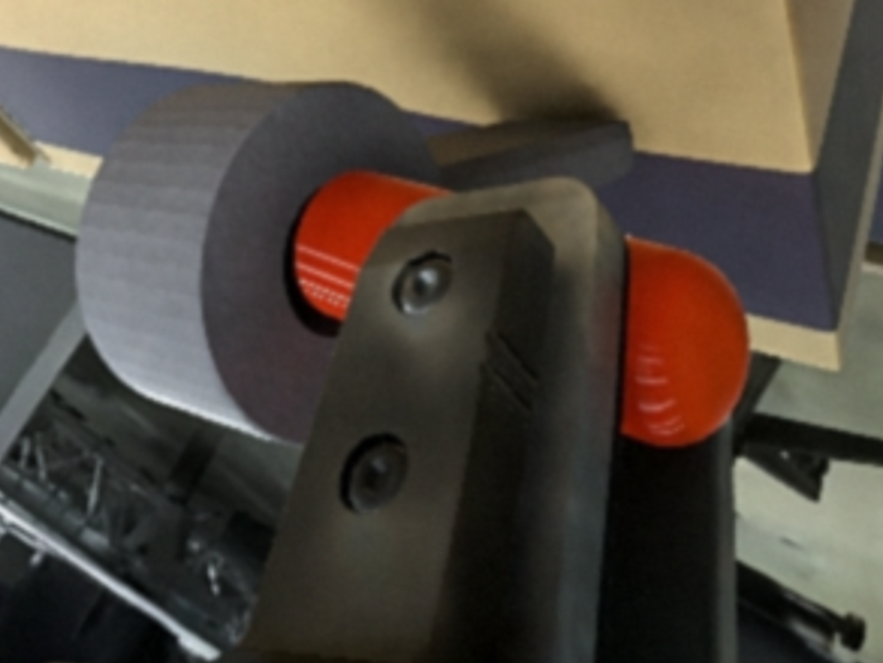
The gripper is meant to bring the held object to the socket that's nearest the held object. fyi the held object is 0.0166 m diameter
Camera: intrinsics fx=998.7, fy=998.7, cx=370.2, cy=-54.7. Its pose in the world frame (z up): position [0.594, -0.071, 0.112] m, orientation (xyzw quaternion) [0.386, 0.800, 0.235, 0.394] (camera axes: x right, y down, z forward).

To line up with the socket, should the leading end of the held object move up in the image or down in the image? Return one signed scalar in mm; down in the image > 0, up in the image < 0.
1.9

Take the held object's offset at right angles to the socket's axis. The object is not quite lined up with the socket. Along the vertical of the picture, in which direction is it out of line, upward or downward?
Upward

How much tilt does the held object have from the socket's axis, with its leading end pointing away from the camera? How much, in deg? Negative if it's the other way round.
3

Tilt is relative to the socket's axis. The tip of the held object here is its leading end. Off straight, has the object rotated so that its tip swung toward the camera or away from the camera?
Away from the camera

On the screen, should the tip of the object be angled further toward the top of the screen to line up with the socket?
No

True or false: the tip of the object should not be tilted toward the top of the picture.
True

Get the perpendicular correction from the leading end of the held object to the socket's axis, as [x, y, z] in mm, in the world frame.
[1.0, 2.0, 0.9]

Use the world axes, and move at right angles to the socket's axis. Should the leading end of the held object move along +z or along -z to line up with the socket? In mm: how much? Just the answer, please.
0.9 mm +z

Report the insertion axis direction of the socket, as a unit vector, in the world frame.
[0.89, -0.46, 0.00]

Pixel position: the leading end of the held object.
[349, 241]

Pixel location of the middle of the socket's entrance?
[340, 257]

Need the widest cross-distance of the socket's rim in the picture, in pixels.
158

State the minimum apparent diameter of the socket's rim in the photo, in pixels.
107

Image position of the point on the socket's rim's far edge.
[391, 263]

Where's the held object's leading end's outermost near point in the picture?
[295, 232]

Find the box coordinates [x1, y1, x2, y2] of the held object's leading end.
[292, 170, 401, 314]

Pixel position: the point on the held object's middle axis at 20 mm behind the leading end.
[474, 282]

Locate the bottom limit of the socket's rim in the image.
[329, 337]

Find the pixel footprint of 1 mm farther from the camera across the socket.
5.9

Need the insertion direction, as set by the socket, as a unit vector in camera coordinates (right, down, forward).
[-0.72, 0.11, 0.69]

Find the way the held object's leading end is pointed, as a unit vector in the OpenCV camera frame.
[-0.66, 0.01, 0.75]

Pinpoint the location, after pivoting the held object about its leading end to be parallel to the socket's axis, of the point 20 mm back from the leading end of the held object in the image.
[485, 259]

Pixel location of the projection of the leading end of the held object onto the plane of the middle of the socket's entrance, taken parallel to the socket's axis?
[333, 239]

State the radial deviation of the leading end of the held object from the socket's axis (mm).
2.4
